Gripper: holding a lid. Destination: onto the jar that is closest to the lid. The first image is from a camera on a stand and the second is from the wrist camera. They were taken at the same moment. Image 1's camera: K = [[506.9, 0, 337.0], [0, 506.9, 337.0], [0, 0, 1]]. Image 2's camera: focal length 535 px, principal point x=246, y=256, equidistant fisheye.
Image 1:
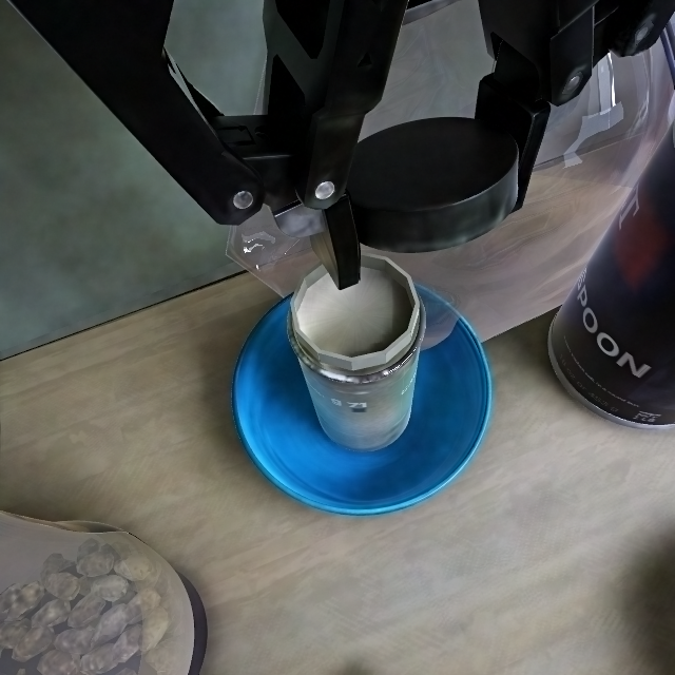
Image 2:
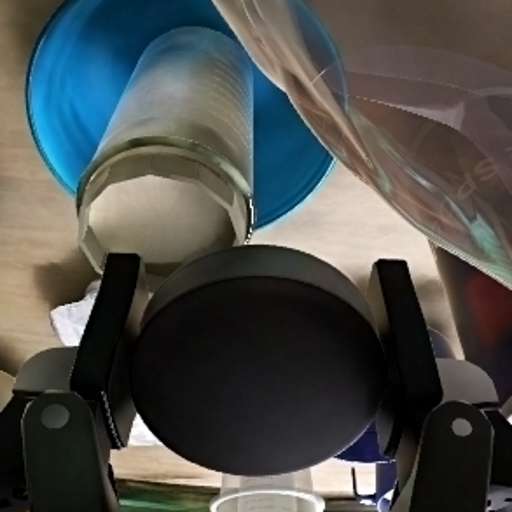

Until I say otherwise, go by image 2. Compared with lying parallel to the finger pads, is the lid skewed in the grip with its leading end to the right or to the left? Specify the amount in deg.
1° right

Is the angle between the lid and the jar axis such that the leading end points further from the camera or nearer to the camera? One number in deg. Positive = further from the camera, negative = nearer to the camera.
18

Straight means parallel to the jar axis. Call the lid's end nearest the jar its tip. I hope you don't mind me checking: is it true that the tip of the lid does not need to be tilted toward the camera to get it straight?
No

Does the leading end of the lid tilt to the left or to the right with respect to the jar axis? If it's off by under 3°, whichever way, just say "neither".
neither

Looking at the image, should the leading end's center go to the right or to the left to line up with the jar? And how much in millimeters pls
25.0 mm left

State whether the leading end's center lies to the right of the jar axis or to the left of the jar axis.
Right

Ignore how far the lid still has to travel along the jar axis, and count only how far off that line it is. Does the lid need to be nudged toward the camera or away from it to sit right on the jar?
Away from it

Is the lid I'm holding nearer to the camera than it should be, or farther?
It's nearer than it should be.
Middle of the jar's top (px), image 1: x=354, y=302
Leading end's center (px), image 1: x=425, y=199
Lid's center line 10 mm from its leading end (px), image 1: x=421, y=167
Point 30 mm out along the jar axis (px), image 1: x=348, y=247
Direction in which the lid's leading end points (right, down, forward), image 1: [0.22, 0.68, 0.70]
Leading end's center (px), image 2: x=257, y=354
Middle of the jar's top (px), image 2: x=159, y=241
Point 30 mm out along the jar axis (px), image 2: x=141, y=332
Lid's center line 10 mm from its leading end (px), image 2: x=257, y=384
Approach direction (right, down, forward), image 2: [0.01, -0.68, 0.73]
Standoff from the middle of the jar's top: 35.5 mm
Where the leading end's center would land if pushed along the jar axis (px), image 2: x=257, y=241
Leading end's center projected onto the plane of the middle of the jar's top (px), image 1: x=417, y=271
